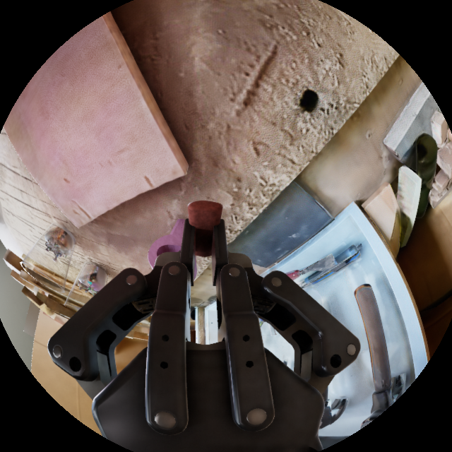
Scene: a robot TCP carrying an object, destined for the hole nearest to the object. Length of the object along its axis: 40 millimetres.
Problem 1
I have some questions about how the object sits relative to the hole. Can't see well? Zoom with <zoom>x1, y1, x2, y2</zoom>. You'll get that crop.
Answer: <zoom>120, 160, 280, 320</zoom>
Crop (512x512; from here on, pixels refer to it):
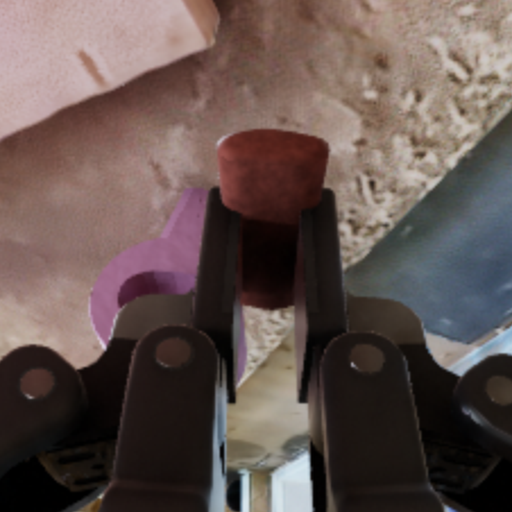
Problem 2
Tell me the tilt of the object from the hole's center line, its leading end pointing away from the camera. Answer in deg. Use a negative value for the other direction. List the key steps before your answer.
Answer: If it were straight, the object would be seen about 35° from end-on
It's seen about 40° from end-on
Its back end leans 40 - 35 = 5° away from the camera, so its leading end points towards the camera
So: -5
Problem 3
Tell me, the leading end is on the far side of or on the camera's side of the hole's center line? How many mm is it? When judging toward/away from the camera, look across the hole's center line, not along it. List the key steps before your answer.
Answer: Leading end at [267, 291], hole at [163, 296]
Gap along the axis ≈ 9.1 mm
Pushed straight in, it lands at [267, 313]
Its miss has a component of 32.1 px towards the camera
Scale that way ≈ 3.46 px/mm
Offset = 32.1 / 3.46 = 9.3 mm
So: Camera's side, 9.3 mm
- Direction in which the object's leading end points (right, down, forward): [-0.12, 0.75, 0.65]
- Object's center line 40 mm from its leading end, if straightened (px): [267, 155]
